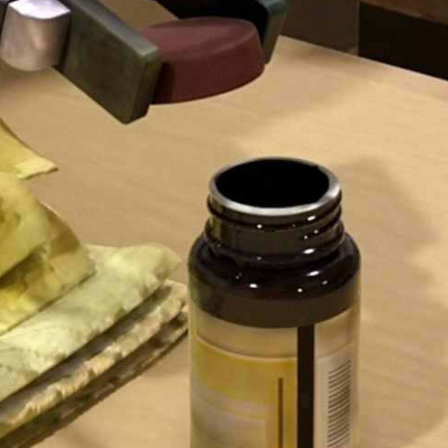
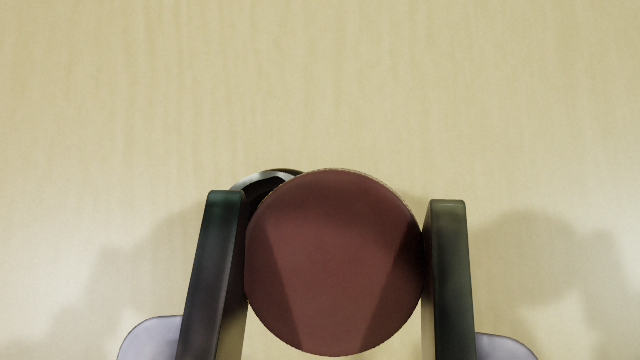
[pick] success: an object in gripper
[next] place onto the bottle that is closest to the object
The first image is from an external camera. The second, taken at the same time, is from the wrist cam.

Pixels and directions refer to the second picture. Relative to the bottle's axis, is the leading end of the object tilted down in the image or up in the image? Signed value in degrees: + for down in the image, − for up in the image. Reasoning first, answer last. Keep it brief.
Leading end at x=334, y=256
10 mm back along its center line: x=331, y=263
If it were straight, that would be at x=331, y=254
The difference has a component of 8.7 px down in the image
At about 4.71 px/mm, that's 8.7 / 4.71 = 1.8 mm
Its back end leans asin(1.8 / 10) = 10° that way, so its leading end points up in the image
Answer: -10

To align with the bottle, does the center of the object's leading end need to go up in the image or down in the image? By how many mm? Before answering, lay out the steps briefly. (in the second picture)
Leading end at x=334, y=256, bottle at x=268, y=225
Gap along the axis ≈ 34.9 mm
Pushed straight on, it lands at x=340, y=262
Its miss has a component of 37.4 px down in the image
Scale that way ≈ 3.29 px/mm
Offset = 37.4 / 3.29 = 11.4 mm
Answer: 11.4 mm up

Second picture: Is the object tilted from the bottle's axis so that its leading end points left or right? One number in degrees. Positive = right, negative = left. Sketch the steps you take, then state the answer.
Leading end at x=334, y=256
10 mm back along its center line: x=331, y=263
If it were straight, that would be at x=331, y=254
The difference has a component of 0.4 px left
At about 4.65 px/mm, that's 0.4 / 4.65 = 0.1 mm
Its back end leans asin(0.1 / 10) = 1° that way, so its leading end points right
Answer: 1

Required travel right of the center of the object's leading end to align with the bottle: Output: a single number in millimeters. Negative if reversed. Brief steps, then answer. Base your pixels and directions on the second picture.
Leading end at x=334, y=256, bottle at x=268, y=225
Gap along the axis ≈ 34.9 mm
Pushed straight on, it lands at x=340, y=262
Its miss has a component of 72.8 px right
Scale that way ≈ 3.26 px/mm
Offset = 72.8 / 3.26 = 22.3 mm
Answer: -22.3
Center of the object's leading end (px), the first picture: x=185, y=79
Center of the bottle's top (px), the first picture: x=274, y=183
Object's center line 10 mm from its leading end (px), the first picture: x=179, y=42
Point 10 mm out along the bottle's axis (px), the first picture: x=274, y=149
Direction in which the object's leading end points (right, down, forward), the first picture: [0.16, 0.94, 0.30]
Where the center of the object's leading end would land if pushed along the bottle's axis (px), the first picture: x=187, y=201

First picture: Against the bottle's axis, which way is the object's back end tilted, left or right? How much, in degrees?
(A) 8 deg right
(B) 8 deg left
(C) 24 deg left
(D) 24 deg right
B

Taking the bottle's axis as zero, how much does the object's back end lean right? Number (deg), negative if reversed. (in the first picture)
-8

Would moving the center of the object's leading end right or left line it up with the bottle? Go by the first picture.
Right

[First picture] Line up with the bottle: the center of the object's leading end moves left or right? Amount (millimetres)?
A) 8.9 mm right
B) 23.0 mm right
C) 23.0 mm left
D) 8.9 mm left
B
